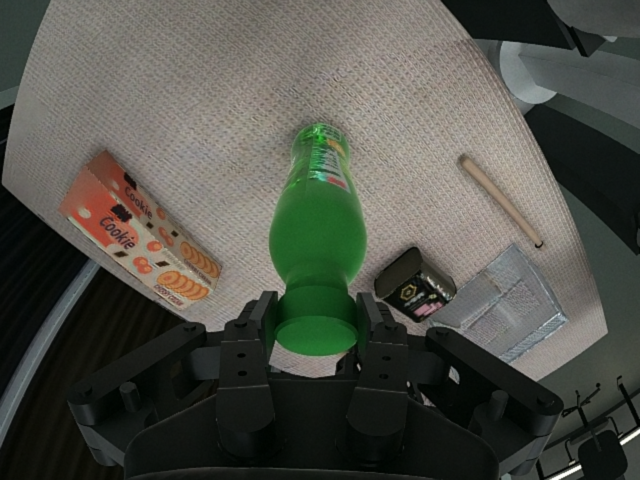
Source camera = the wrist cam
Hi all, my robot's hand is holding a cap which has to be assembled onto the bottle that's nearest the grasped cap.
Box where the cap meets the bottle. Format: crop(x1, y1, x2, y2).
crop(240, 240, 370, 370)
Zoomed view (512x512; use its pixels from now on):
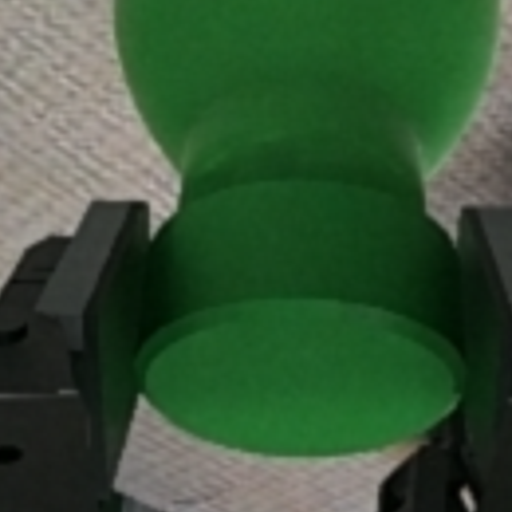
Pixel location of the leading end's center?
(303, 273)
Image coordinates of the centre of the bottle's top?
(301, 233)
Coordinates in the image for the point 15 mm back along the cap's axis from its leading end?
(300, 376)
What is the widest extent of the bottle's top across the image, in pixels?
244 px
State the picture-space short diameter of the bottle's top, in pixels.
170 px
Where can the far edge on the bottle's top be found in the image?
(299, 313)
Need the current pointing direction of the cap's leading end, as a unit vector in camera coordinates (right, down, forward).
[0.02, -0.71, 0.71]
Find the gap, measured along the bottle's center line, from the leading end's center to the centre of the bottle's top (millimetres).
10.3 mm
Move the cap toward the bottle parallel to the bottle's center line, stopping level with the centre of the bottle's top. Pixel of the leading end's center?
(304, 216)
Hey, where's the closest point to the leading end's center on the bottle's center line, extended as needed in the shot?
(299, 290)
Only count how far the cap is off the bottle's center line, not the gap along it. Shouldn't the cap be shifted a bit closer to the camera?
No
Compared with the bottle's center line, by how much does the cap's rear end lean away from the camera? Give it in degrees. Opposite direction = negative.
10
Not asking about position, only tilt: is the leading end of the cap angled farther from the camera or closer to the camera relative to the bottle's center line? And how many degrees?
closer, 10 degrees
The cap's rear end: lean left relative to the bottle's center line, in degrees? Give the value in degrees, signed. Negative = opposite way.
0
